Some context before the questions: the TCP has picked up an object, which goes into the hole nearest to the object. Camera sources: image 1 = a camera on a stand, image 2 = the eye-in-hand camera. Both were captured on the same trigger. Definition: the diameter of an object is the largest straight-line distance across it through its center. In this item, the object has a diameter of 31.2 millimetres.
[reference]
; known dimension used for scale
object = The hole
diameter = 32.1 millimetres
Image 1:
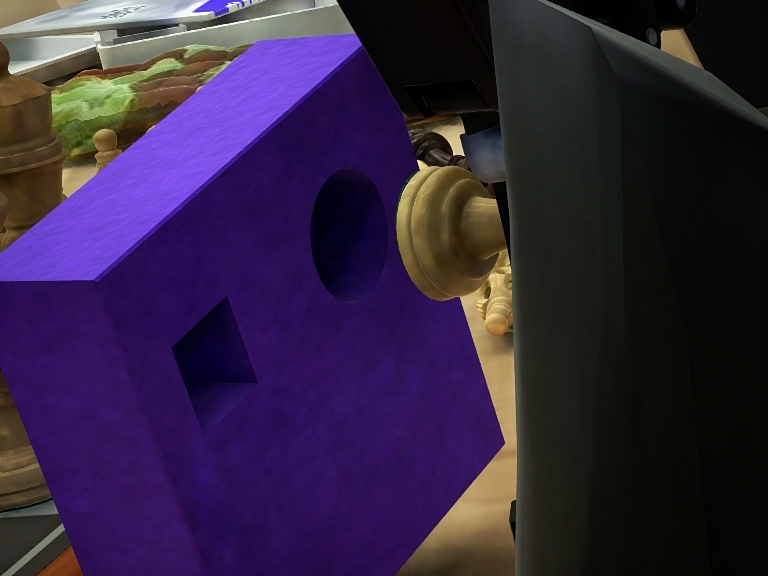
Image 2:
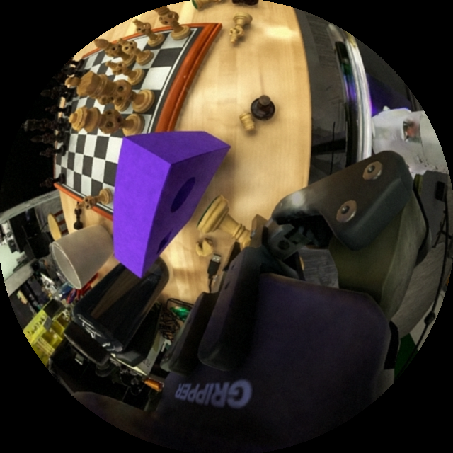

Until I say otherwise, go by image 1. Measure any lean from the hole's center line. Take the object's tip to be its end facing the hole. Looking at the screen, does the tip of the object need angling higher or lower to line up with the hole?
Higher
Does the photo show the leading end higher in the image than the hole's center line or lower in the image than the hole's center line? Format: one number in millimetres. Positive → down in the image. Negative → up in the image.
0.2
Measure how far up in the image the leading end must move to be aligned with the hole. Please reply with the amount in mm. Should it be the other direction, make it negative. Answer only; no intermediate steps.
0.2
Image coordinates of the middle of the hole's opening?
(350, 234)
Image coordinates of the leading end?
(432, 233)
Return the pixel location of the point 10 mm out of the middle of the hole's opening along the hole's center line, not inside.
(385, 234)
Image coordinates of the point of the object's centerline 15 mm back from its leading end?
(487, 226)
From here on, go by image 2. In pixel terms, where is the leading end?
(208, 211)
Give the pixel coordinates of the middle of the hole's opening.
(183, 195)
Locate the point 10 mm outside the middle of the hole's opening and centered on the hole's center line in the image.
(194, 202)
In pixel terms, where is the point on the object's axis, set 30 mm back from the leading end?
(241, 234)
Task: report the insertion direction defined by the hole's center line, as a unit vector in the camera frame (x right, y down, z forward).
[-0.83, -0.55, -0.09]
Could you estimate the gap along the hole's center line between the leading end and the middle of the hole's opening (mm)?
23.2 mm
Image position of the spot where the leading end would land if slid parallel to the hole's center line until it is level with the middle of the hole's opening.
(183, 195)
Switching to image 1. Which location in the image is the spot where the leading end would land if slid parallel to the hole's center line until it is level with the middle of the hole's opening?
(350, 235)
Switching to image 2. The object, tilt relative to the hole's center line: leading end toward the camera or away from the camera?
away
